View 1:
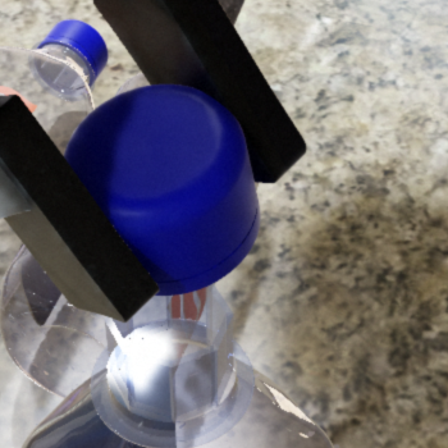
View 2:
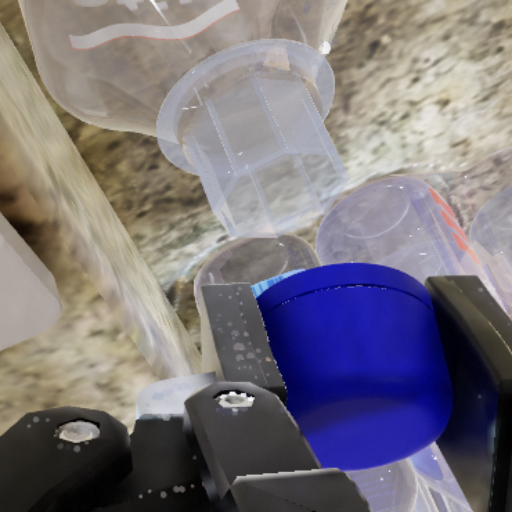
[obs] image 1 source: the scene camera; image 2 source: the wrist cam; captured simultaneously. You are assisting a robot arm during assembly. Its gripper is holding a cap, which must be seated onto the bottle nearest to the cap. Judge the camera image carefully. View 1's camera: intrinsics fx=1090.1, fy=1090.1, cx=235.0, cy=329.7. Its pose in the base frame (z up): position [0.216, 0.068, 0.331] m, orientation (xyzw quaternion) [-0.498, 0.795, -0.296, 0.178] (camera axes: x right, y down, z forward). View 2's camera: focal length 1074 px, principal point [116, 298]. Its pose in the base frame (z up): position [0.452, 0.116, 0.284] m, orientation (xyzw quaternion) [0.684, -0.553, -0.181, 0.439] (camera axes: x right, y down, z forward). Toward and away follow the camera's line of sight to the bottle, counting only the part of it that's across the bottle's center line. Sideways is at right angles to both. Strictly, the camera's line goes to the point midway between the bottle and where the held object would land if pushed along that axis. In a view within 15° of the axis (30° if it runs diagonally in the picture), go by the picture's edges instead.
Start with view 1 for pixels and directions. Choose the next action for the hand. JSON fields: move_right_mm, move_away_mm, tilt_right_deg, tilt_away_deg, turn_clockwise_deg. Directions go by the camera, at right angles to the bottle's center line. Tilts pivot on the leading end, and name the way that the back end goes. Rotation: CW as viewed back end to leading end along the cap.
{"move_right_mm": -1.8, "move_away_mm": 0.9, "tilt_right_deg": 10, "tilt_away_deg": 8, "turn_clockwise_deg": 0}
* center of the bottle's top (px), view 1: [169, 316]
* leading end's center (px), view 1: [175, 224]
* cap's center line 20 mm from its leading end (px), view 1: [149, 145]
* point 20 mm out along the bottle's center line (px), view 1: [165, 240]
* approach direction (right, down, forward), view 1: [-0.01, 0.65, 0.76]
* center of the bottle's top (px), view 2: [281, 194]
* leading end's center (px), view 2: [335, 318]
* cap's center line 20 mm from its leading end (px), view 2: [355, 432]
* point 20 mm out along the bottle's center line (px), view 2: [322, 290]
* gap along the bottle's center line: 24 mm
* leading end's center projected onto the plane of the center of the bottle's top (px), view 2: [284, 200]
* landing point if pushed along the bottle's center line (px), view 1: [179, 319]
